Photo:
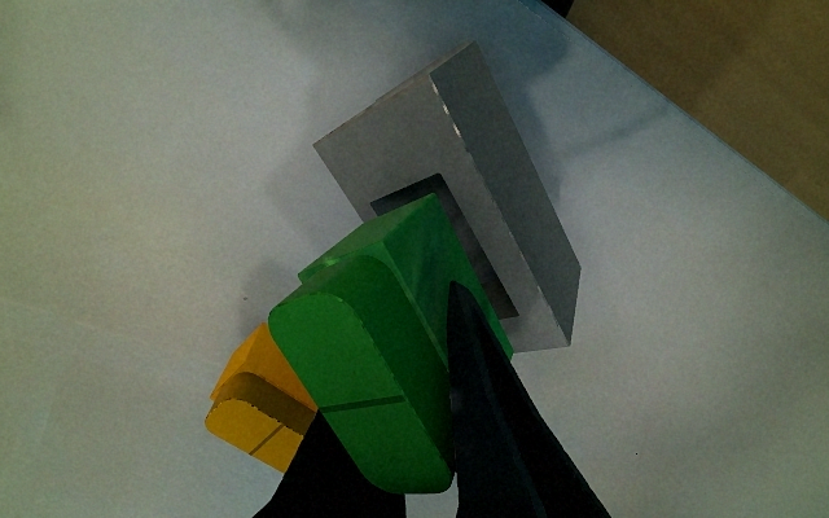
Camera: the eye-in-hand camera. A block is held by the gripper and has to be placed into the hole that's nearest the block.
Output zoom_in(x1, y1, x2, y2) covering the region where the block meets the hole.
zoom_in(220, 20, 680, 480)
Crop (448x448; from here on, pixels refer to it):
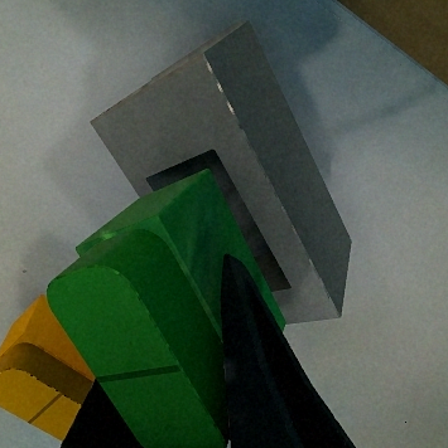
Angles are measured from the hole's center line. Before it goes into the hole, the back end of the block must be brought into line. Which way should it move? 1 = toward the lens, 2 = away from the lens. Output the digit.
2
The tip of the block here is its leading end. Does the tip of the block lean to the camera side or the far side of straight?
It leans to the far side, by 8°.
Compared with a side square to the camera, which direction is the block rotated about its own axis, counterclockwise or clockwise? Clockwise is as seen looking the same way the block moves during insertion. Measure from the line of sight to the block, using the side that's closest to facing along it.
Clockwise
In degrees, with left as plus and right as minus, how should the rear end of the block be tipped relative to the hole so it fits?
-3°
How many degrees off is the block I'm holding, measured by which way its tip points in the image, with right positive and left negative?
3°
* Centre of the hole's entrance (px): (219, 233)
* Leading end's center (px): (212, 260)
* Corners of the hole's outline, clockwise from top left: (144, 178), (214, 148), (292, 288), (223, 300)
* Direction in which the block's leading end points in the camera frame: [0.37, -0.43, 0.82]
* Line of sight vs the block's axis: 36 degrees
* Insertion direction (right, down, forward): [0.37, -0.56, 0.74]
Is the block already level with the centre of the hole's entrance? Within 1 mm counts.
No
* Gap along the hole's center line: 14.9 mm
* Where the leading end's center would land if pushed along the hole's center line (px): (224, 236)
